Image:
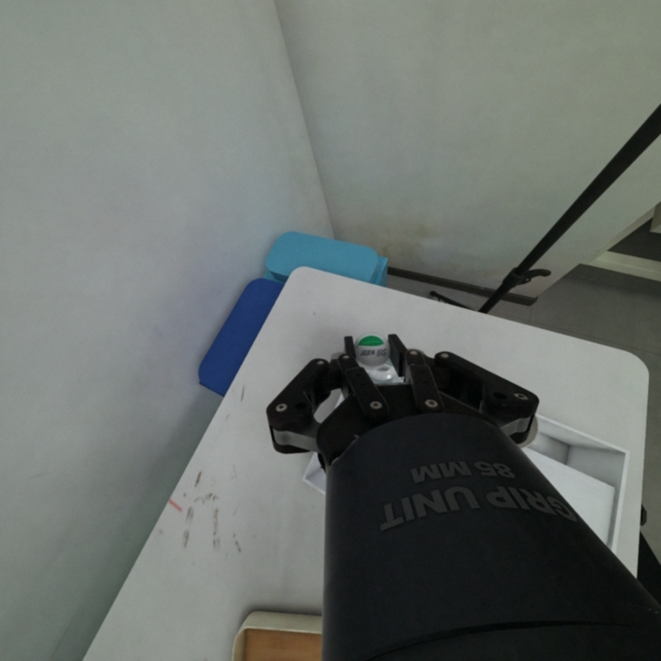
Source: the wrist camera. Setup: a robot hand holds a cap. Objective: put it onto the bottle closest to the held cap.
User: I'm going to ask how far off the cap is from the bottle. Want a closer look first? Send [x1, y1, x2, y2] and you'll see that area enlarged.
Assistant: [320, 290, 420, 390]
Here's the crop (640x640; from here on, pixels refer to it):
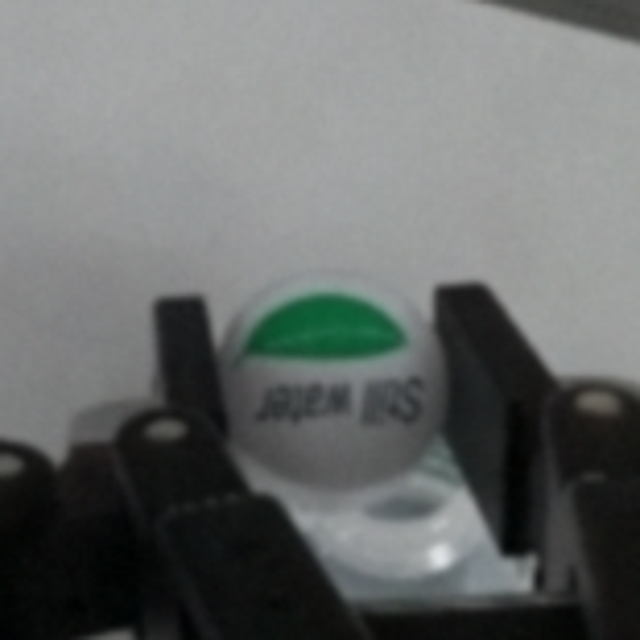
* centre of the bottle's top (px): (395, 447)
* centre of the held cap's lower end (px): (319, 403)
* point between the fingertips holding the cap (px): (318, 356)
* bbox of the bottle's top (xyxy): [306, 363, 486, 535]
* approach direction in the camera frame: [0.20, 0.35, 0.92]
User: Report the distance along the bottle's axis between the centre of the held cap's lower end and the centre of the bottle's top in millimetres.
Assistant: Hard to tell from nearly end-on: probably 0 to 10 mm. A look from the side would settle it.
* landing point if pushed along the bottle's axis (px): (321, 412)
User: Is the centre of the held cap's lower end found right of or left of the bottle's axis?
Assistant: left
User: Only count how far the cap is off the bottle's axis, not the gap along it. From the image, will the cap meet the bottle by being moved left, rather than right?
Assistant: No
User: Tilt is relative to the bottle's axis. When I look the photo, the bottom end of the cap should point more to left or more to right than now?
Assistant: right
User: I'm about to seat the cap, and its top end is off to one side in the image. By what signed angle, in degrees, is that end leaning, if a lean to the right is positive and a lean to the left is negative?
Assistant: 9°
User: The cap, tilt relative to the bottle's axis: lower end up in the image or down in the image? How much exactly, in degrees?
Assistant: up, 1°
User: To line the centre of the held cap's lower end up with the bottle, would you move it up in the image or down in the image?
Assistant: down
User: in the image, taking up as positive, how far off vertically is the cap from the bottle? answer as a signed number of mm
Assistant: +5.8 mm
